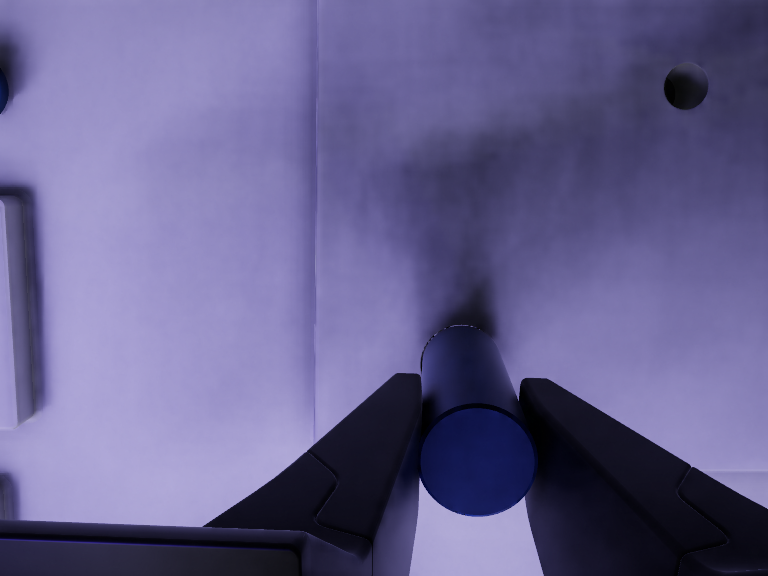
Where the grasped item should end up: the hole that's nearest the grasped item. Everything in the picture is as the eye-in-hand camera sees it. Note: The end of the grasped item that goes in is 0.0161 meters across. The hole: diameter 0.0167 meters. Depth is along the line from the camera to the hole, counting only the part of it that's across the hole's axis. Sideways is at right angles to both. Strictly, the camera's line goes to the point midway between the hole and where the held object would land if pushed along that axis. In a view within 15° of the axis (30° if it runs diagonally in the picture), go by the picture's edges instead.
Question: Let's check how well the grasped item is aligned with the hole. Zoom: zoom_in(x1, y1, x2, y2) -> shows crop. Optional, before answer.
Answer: zoom_in(370, 220, 640, 490)
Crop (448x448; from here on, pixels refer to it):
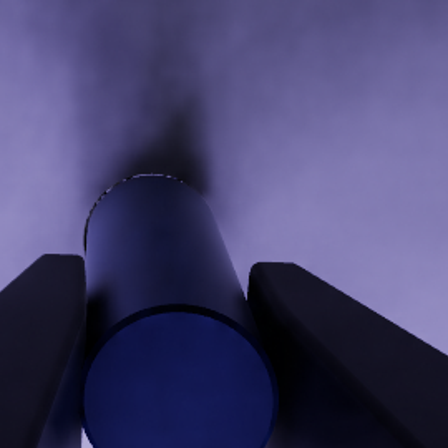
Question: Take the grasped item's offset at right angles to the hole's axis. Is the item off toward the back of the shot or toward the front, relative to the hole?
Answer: Toward the front
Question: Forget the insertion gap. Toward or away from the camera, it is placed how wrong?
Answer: Too much toward the camera
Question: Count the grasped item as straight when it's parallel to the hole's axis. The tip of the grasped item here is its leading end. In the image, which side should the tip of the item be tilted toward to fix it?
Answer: Left
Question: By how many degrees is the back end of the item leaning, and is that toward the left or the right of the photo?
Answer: 5.9°, toward the left.
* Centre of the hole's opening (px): [149, 238]
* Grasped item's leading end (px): [151, 237]
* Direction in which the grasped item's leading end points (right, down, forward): [0.07, -0.16, 0.99]
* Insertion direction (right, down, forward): [-0.05, -0.15, 0.99]
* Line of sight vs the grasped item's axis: 15.6 deg
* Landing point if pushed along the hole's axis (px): [145, 227]
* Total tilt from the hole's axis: 6.8 deg
